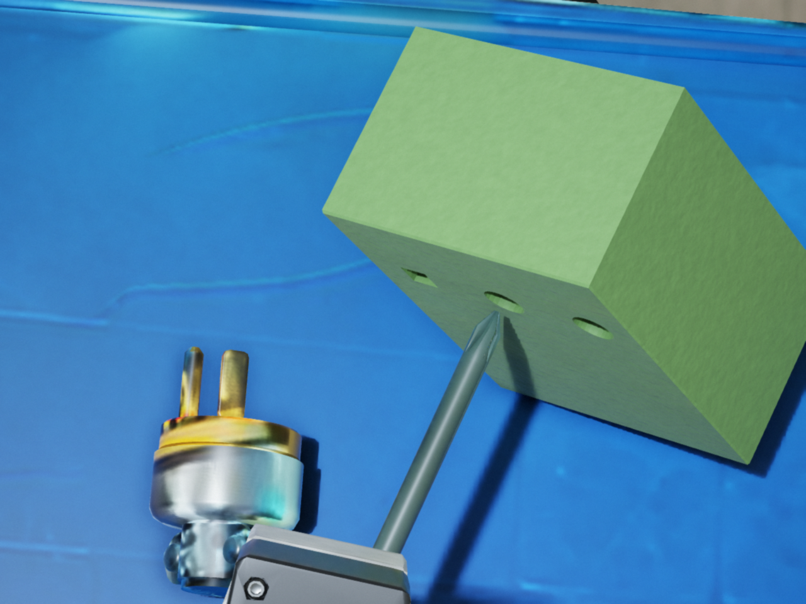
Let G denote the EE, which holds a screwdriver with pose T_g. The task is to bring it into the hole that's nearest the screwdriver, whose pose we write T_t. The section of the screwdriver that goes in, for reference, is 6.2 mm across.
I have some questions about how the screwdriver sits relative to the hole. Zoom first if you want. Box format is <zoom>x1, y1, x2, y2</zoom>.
<zoom>420, 260, 560, 400</zoom>
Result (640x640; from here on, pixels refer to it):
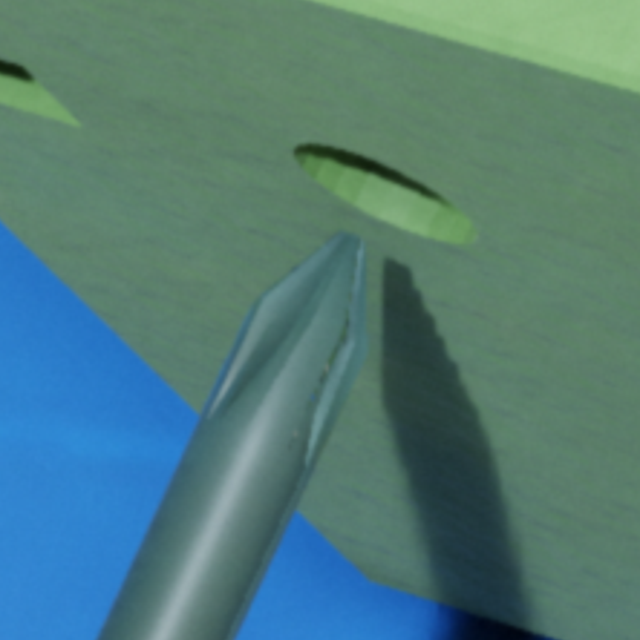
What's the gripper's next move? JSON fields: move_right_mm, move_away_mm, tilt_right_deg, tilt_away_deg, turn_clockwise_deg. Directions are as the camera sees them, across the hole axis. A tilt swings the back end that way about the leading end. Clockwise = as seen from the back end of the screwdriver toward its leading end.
{"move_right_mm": 0.6, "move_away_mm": 0.1, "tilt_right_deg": -1, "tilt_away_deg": 0, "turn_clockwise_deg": 0}
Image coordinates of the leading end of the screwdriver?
(352, 237)
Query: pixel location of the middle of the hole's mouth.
(386, 194)
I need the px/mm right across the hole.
20.5
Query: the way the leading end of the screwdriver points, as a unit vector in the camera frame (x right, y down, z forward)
[0.41, -0.88, 0.23]
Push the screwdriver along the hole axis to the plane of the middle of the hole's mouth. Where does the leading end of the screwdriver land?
(376, 188)
